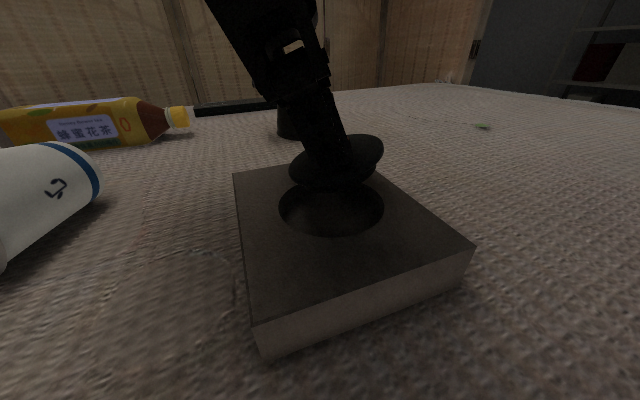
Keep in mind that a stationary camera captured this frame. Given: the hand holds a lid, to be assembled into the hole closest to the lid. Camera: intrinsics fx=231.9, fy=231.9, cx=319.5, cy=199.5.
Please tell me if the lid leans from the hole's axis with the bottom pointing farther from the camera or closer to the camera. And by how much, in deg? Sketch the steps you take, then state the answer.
If it were straight, the lid would be seen about 64° from end-on
It's seen about 63° from end-on
Its rear end leans 64 - 63 = 1° closer to the camera, so its bottom points farther from the camera
So: 1° farther
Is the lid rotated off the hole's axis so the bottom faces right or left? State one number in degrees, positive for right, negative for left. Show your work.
Bottom at (338, 171)
10 mm back along its center line: (334, 158)
If it were straight, that would be at (338, 157)
The difference has a component of 4.3 px left
At about 1.59 px/mm, that's 4.3 / 1.59 = 2.7 mm
Its rear end leans asin(2.7 / 10) = 16° that way, so its bottom points right
So: 16
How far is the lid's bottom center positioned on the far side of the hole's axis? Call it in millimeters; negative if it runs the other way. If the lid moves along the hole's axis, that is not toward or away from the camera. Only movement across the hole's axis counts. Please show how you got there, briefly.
Bottom at (338, 171), hole at (330, 202)
Gap along the axis ≈ 10.1 mm
Pushed straight in, it lands at (338, 185)
Its miss has a component of 16.7 px farther from the camera
Scale that way ≈ 0.82 px/mm
Offset = 16.7 / 0.82 = 20.4 mm
So: 20.4
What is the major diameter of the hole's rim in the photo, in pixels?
106
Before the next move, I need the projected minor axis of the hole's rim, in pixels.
60
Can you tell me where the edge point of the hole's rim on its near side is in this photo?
(329, 237)
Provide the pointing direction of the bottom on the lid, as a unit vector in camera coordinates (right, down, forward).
[0.30, 0.79, 0.53]
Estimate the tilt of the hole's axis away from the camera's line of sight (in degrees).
56
